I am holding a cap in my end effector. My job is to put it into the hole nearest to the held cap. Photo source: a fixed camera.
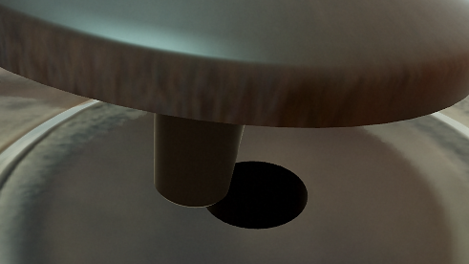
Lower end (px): [191, 187]
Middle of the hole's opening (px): [254, 192]
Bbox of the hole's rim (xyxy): [202, 161, 307, 228]
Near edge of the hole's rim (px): [257, 229]
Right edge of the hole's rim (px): [307, 192]
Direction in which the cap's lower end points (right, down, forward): [-0.13, 0.80, 0.59]
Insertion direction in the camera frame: [0.02, 0.75, 0.66]
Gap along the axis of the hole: 3.1 mm
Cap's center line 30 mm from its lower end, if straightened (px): [181, 38]
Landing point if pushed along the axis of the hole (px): [191, 199]

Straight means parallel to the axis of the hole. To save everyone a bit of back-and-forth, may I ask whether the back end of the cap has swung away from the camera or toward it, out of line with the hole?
Away

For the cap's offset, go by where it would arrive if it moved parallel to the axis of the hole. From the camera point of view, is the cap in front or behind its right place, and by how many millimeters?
In front, 1.9 mm

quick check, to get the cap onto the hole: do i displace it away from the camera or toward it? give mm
away from the camera, 1.9 mm

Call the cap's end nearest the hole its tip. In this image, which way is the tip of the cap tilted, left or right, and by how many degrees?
Left, 8 degrees

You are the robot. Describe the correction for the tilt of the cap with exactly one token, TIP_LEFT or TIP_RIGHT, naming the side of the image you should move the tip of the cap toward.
TIP_RIGHT
